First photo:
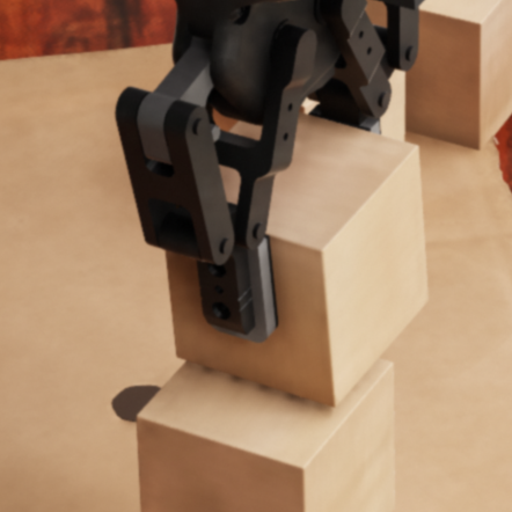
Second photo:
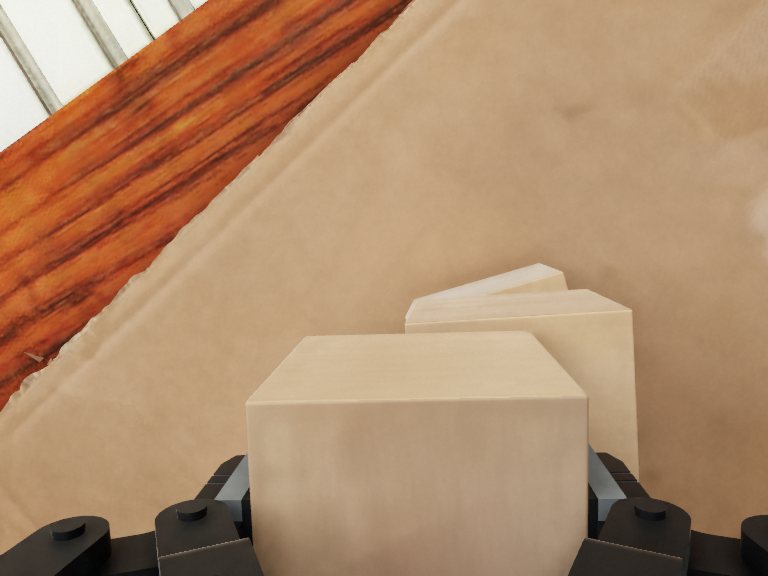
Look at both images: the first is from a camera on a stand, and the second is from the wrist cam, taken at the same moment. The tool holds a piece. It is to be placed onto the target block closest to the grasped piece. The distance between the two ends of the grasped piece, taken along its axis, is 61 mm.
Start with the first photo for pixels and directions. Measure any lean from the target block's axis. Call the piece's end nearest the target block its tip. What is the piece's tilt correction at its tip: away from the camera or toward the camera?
The tip needs 1.8° toward the camera.
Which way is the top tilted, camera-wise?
Toward the camera.
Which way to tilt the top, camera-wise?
Away from the camera.
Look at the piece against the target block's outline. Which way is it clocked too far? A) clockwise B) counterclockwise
A
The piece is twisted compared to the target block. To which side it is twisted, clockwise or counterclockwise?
Clockwise
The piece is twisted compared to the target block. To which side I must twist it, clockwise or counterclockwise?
Counterclockwise
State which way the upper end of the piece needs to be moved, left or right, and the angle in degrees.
Right, 2.9 degrees
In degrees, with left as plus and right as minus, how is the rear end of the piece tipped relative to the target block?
+2.9°
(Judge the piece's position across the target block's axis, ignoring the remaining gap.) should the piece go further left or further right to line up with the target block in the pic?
further left
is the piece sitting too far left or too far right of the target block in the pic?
too far right
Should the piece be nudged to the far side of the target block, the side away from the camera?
No
